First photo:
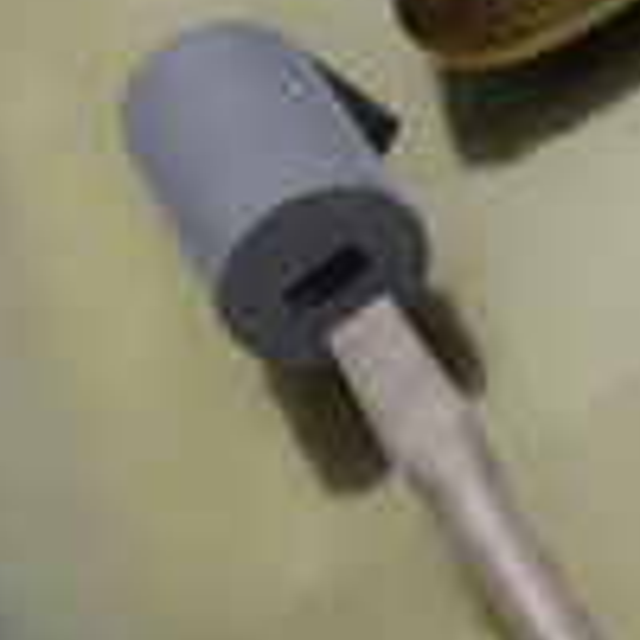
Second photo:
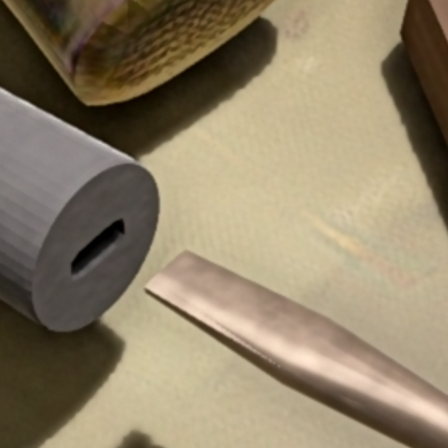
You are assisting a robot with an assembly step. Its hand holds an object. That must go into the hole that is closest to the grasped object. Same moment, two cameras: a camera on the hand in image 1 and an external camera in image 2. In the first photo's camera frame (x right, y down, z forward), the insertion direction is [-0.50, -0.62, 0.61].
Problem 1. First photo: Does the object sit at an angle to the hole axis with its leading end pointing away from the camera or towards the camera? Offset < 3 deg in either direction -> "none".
none
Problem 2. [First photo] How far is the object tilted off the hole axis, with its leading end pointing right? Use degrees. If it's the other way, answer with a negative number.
0
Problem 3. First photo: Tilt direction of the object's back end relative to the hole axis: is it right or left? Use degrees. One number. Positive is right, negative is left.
0
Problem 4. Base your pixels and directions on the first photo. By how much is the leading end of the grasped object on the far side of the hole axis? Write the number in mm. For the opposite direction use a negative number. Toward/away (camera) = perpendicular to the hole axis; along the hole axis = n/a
-2
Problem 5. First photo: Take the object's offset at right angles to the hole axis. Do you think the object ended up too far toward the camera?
Yes
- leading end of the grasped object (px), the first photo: x=358, y=319
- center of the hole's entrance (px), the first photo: x=327, y=279
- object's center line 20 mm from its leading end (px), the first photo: x=439, y=448
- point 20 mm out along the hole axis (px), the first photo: x=404, y=404
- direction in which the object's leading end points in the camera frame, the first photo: [-0.50, -0.61, 0.62]
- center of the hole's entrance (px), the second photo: x=98, y=248
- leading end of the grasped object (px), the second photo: x=165, y=271
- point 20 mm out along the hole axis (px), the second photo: x=242, y=334
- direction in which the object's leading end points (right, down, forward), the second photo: [-0.70, -0.40, 0.59]
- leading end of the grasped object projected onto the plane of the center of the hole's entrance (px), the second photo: x=100, y=232
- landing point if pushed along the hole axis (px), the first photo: x=323, y=263
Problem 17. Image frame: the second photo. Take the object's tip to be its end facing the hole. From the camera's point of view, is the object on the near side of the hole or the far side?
The near side.
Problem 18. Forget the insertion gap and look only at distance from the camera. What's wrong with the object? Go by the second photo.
Too close to the camera.
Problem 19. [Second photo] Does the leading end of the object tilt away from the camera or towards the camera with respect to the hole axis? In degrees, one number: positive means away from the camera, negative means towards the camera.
1
